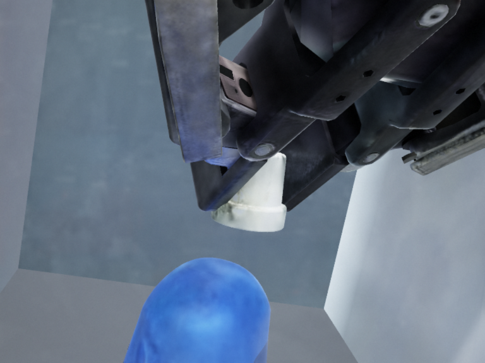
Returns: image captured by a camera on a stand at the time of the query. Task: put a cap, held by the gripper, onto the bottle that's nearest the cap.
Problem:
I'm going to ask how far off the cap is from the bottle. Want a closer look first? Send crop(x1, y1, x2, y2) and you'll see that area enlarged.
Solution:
crop(130, 100, 300, 270)
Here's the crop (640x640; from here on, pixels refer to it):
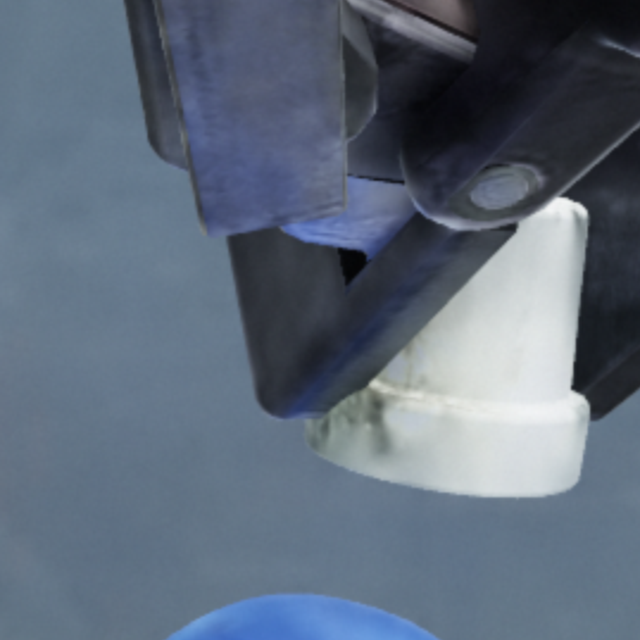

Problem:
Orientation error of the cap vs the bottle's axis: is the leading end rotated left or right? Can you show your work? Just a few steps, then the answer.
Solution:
Leading end at [440, 459]
10 mm back along its center line: [457, 352]
If it were straight, that would be at [461, 353]
The difference has a component of 4.1 px left
At about 11.04 px/mm, that's 4.1 / 11.04 = 0.4 mm
Its tail end leans asin(0.4 / 10) = 2° that way, so its leading end points right
So: right

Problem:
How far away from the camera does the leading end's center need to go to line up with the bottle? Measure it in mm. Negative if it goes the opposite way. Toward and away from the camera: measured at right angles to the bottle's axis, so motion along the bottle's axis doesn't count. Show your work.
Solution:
Leading end at [440, 459], bottle at [324, 616]
Gap along the axis ≈ 13.7 mm
Pushed straight on, it lands at [412, 599]
Its miss has a component of 32.9 px away from the camera
Scale that way ≈ 3.64 px/mm
Offset = 32.9 / 3.64 = 9.0 mm
So: -9.0

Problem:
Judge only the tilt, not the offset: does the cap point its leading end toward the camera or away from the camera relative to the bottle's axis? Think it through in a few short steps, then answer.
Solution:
If it were straight, the cap would be seen about 75° from end-on
It's seen about 77° from end-on
Its tail end leans 77 - 75 = 2° away from the camera, so its leading end points toward the camera
So: toward
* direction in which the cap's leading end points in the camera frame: [-0.15, 0.98, 0.16]
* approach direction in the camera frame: [-0.19, 0.96, 0.18]
